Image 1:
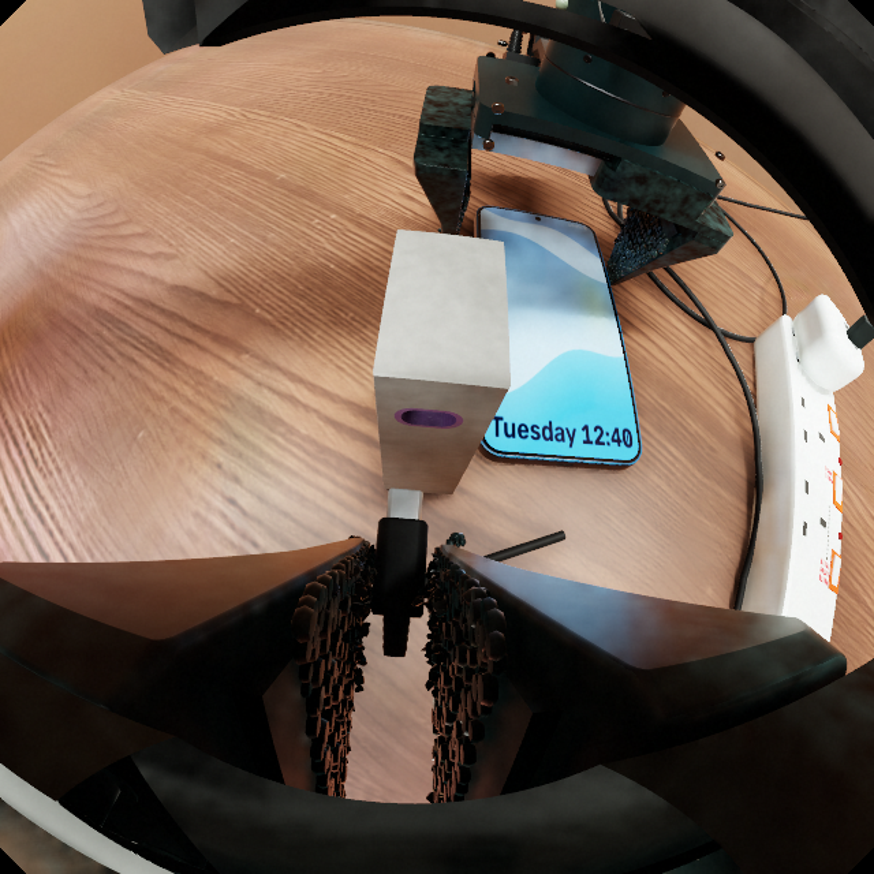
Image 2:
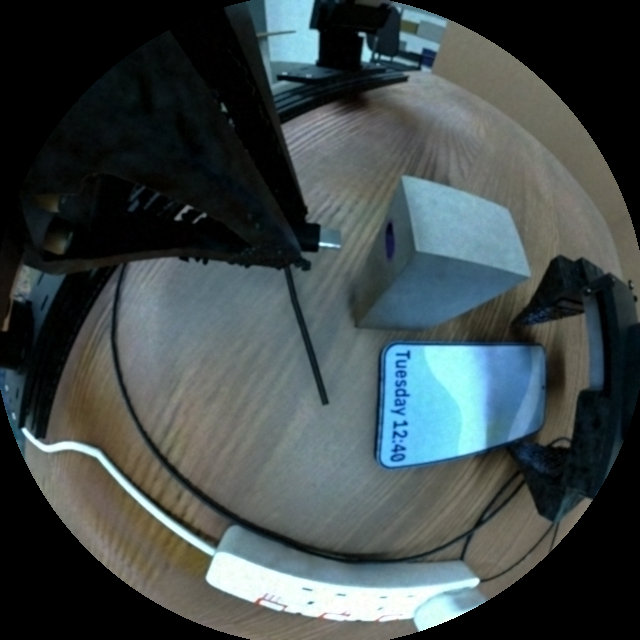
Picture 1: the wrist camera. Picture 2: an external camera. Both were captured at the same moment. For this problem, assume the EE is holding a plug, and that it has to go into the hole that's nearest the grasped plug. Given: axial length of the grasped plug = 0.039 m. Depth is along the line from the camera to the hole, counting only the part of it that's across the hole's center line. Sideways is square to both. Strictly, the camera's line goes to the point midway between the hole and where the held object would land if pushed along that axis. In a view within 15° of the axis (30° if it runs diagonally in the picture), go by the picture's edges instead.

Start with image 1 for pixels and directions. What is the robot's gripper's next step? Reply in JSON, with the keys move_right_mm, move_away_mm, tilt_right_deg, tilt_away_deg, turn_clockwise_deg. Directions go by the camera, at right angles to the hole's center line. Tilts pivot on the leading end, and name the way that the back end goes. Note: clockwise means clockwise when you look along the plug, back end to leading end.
{"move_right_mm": 4.1, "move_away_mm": -8.7, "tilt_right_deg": 0, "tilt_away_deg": 4, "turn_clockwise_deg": 0}
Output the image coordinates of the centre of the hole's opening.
(428, 418)
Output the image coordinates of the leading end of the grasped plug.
(405, 490)
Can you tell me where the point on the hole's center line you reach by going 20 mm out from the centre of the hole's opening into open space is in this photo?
(422, 502)
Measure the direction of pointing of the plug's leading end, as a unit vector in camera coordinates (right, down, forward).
[0.05, -0.90, 0.44]
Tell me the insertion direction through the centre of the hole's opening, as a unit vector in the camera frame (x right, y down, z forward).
[0.06, -0.92, 0.38]
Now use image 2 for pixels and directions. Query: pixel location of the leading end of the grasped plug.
(340, 240)
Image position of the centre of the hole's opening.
(389, 240)
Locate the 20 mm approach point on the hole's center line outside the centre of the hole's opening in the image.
(328, 233)
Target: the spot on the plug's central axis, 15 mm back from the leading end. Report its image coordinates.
(299, 236)
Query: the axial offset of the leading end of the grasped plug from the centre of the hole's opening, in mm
15.3 mm
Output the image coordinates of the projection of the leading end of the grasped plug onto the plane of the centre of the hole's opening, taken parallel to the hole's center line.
(381, 244)
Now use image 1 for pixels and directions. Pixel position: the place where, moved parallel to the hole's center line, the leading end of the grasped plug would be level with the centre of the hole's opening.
(410, 431)
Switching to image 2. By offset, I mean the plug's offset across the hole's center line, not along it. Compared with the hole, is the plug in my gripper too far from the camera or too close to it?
It's too far from the camera.
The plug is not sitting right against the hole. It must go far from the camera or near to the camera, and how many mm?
Near to the camera, by 9.4 mm.
